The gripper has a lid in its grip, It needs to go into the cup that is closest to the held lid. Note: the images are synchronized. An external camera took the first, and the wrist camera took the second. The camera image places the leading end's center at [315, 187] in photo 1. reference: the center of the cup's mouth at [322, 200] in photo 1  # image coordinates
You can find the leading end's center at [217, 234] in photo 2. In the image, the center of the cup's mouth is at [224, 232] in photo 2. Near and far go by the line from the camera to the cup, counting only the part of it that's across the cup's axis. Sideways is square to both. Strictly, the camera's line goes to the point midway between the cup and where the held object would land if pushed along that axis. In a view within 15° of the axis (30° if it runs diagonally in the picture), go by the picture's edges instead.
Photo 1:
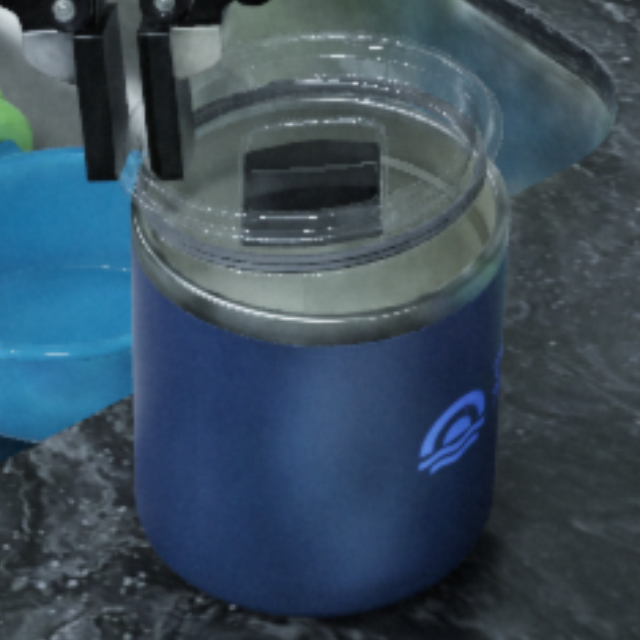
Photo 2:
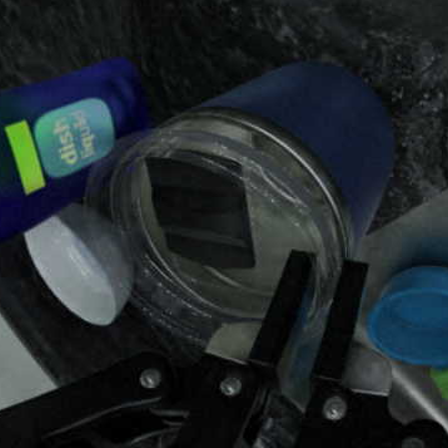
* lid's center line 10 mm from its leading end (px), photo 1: [311, 151]
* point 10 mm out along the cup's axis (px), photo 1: [322, 167]
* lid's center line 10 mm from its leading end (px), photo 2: [204, 253]
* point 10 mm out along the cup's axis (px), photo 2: [209, 247]
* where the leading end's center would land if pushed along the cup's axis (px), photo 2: [228, 225]
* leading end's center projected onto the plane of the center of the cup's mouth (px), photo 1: [314, 209]
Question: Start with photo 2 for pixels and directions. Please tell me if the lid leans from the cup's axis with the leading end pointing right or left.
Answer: left
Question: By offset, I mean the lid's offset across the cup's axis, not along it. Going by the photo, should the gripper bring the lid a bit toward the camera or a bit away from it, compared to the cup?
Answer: A bit away from the camera, 3.9 mm.
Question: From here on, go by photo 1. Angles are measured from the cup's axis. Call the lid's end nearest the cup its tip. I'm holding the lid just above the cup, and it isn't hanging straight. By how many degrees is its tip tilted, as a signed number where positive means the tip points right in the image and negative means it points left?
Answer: 6°
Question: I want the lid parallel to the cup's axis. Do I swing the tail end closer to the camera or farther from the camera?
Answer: closer
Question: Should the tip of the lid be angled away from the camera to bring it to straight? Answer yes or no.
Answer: yes
